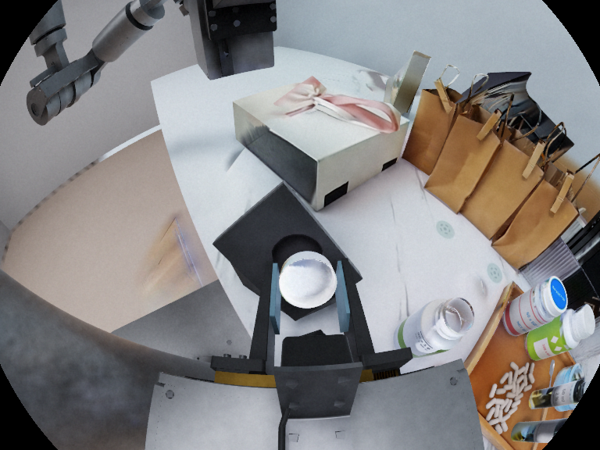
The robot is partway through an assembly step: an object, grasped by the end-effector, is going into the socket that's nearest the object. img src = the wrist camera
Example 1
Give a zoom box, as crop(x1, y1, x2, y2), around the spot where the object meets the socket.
crop(230, 200, 340, 310)
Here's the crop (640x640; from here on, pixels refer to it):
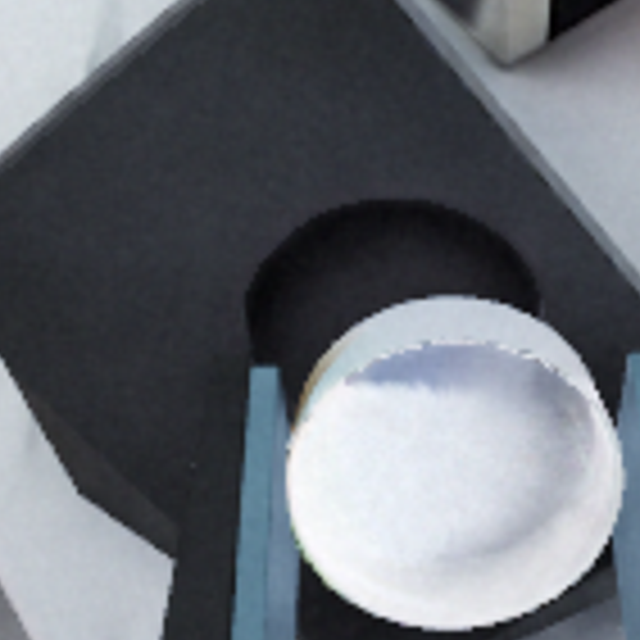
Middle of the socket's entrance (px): [393, 339]
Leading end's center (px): [448, 436]
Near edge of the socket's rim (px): [383, 198]
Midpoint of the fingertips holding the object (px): [451, 435]
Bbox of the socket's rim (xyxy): [240, 199, 545, 464]
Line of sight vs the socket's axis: 29 deg
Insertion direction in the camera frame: [-0.02, -0.35, 0.94]
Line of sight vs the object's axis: 29 deg
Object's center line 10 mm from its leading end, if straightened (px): [453, 482]
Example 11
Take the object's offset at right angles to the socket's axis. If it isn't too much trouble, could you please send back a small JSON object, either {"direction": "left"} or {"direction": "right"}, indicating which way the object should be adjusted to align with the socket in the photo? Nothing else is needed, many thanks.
{"direction": "left"}
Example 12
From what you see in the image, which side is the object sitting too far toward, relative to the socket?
The right
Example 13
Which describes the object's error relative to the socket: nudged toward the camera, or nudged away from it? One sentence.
It's nudged away from the camera.
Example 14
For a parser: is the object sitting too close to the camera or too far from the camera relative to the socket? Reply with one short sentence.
It is too far from the camera.
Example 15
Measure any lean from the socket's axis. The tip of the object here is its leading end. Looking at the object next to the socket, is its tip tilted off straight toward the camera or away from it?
Its tip is tilted off away from the camera.
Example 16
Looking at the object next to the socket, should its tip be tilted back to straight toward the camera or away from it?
Its tip should be tilted back toward the camera.
